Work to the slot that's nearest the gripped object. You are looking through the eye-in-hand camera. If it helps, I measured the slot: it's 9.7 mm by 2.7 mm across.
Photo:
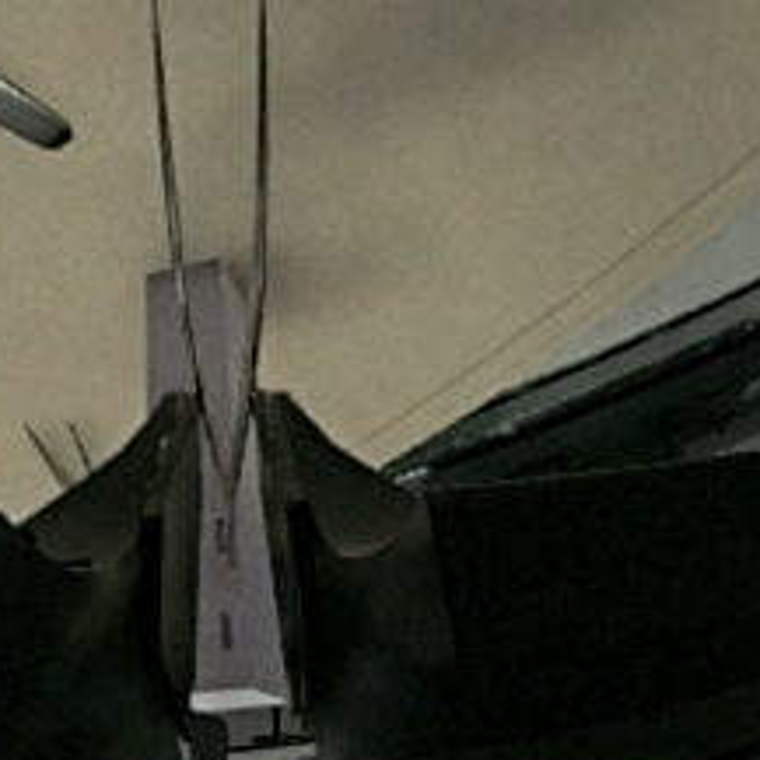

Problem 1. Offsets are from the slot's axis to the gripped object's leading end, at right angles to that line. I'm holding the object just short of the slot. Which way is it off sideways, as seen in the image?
Right.

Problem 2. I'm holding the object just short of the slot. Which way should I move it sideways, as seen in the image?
Left.

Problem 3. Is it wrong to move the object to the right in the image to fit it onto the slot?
Yes

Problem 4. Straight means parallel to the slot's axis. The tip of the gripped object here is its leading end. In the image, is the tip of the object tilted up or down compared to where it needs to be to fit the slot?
down

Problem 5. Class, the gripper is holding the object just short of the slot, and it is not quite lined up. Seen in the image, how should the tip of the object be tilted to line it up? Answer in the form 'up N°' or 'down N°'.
up 10°

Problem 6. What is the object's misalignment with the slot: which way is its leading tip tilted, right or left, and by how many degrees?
Left, 15 degrees

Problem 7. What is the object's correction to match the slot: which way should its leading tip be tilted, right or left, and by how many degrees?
Right, 15 degrees

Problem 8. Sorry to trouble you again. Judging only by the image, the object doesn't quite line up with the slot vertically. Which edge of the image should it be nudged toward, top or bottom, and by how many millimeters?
Top, 6.6 mm

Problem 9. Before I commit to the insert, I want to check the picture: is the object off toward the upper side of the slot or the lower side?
It's off toward the lower side in the picture.
